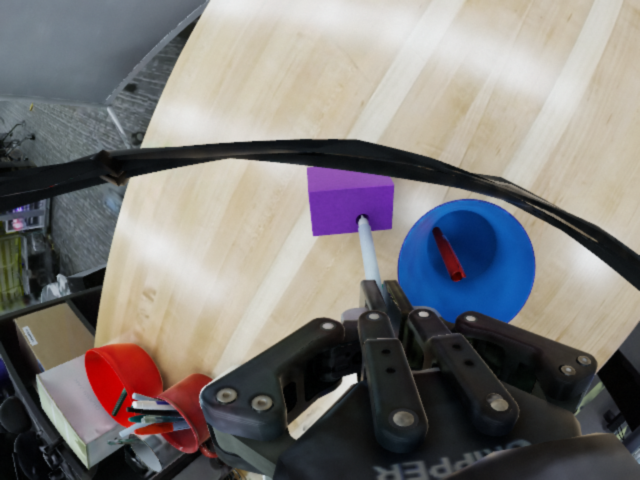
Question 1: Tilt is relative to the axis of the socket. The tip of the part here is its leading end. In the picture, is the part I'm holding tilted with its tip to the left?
No

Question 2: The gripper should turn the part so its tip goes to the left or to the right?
So the tip goes to the left.

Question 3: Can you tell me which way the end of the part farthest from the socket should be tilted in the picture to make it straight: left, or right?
Right

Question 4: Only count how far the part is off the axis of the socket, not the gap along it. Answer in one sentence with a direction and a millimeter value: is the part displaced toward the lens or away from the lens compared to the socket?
It is displaced 4.9 mm toward the lens.

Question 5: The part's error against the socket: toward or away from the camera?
Toward

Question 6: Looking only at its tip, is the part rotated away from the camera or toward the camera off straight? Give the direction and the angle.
Toward the camera, 5°
